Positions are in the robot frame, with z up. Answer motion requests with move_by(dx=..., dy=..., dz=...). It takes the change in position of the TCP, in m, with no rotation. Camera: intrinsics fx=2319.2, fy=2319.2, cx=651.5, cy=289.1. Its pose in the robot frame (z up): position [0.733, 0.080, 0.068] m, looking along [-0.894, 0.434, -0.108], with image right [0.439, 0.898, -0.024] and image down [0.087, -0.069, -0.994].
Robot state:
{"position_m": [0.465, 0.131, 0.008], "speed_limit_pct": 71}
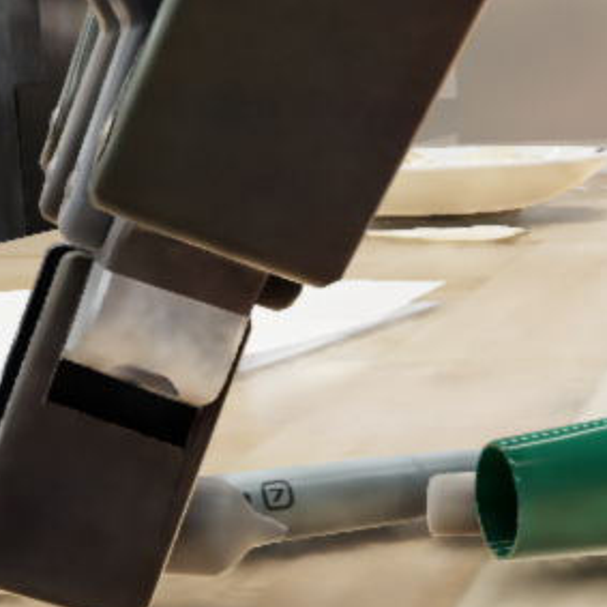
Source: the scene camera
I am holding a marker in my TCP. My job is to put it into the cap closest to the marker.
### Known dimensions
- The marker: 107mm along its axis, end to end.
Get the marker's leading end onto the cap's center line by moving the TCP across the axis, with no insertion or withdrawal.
move_by(dx=-0.005, dy=0.000, dz=0.000)

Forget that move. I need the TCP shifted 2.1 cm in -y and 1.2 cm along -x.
move_by(dx=-0.012, dy=-0.021, dz=0.000)

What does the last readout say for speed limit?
71%
